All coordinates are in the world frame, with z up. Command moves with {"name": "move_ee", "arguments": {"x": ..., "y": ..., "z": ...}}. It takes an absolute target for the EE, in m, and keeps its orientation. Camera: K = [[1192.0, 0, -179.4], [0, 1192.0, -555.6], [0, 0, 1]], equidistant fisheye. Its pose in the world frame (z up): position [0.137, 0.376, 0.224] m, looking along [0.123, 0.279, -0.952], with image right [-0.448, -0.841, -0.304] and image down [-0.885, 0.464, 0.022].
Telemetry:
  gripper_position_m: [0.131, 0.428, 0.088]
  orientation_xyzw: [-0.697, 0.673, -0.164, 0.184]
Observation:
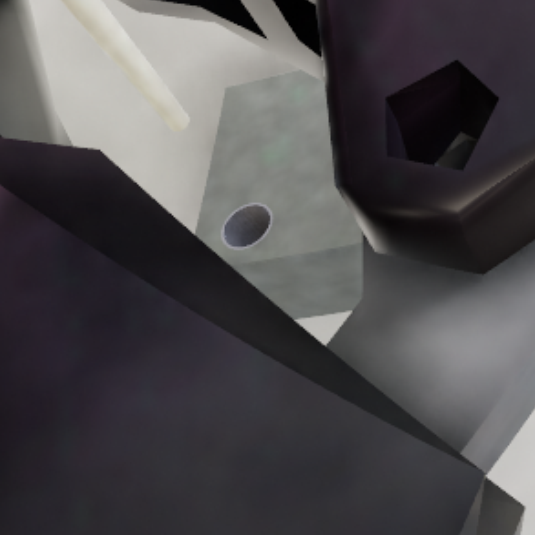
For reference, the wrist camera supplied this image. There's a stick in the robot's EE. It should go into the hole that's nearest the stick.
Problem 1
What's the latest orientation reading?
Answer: [-0.697, 0.673, -0.164, 0.184]
